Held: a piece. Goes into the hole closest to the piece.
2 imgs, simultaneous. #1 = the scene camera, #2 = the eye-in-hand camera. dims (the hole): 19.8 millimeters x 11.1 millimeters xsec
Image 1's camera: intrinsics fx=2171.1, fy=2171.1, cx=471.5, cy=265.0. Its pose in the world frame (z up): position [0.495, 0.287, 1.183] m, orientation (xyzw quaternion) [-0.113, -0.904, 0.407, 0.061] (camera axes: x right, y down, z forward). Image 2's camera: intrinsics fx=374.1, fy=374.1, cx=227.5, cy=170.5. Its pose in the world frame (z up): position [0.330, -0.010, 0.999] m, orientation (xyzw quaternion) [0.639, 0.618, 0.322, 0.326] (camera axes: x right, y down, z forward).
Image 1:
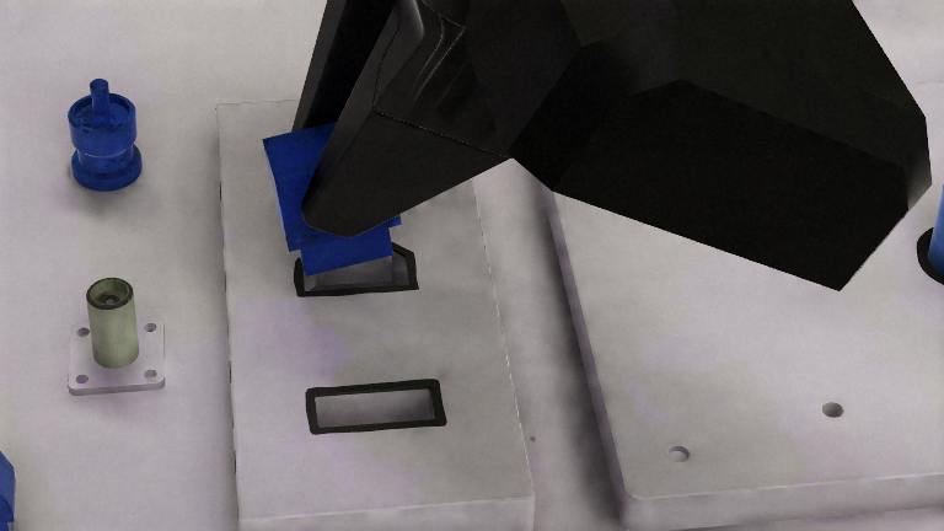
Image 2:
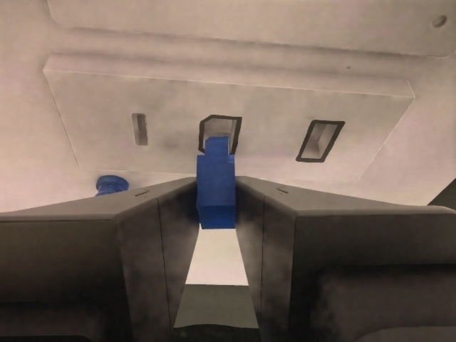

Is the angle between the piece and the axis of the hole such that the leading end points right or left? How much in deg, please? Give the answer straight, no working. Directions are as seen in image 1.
right, 7 degrees
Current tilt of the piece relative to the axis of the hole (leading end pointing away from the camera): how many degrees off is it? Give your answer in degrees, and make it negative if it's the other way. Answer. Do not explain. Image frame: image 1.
+1
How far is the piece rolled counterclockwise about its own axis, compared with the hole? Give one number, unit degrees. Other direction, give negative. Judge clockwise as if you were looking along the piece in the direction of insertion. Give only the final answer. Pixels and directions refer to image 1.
+8
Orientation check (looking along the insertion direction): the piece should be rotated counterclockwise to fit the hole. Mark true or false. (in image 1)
False
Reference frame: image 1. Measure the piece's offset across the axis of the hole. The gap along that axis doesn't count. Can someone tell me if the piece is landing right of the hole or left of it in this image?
It's landing left of it.
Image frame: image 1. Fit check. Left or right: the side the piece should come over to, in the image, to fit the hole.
Right
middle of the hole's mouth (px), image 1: (355, 268)
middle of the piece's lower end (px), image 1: (345, 252)
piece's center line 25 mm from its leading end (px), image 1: (326, 150)
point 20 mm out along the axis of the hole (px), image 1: (353, 186)
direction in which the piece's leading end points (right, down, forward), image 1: [0.10, 0.73, 0.67]
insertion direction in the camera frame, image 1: [-0.02, 0.75, 0.66]
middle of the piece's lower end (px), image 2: (217, 149)
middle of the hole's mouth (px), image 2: (218, 137)
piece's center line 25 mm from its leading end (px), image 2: (217, 214)
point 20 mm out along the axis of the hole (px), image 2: (218, 183)
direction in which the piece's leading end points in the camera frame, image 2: [0.00, -0.88, 0.48]
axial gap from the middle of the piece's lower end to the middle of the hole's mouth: 4.1 mm
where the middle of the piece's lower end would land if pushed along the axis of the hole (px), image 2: (217, 140)
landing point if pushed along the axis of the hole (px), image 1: (345, 268)
